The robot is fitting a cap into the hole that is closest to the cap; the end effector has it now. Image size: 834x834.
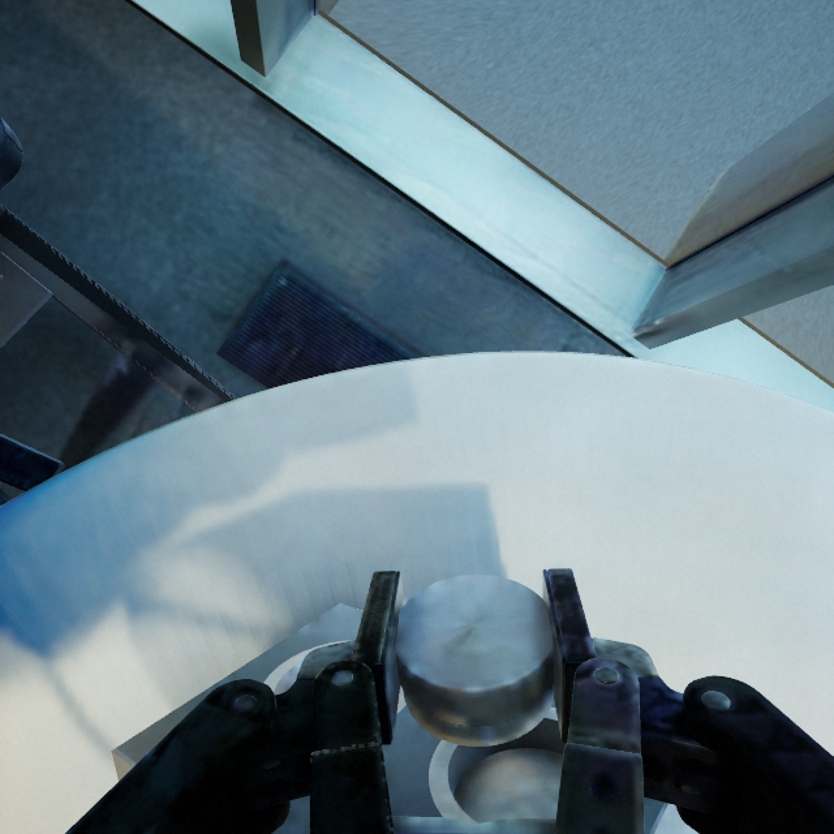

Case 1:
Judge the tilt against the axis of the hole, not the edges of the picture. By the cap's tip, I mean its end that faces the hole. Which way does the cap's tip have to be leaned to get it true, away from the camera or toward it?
Toward
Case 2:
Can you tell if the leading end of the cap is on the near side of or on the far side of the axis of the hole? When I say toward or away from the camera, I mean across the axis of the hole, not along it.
far side
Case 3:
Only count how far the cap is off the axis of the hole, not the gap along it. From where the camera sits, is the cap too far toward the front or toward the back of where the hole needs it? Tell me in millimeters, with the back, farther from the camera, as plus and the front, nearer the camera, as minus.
+2.3 mm
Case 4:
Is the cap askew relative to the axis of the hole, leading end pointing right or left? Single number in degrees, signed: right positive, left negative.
0
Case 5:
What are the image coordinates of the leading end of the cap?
(478, 680)
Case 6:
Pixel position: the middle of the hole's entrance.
(528, 770)
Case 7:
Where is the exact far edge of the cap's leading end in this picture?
(476, 627)
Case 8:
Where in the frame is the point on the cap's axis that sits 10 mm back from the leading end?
(475, 650)
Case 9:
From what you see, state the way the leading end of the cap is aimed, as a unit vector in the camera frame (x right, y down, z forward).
[0.11, 0.90, 0.41]
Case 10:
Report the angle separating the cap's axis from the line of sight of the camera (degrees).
44
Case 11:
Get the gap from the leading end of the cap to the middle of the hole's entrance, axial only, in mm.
24.8
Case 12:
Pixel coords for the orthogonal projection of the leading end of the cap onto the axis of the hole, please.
(522, 684)
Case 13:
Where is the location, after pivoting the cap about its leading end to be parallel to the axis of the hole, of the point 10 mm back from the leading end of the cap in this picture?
(475, 644)
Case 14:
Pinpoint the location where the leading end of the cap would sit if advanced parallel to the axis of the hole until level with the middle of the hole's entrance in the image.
(485, 764)
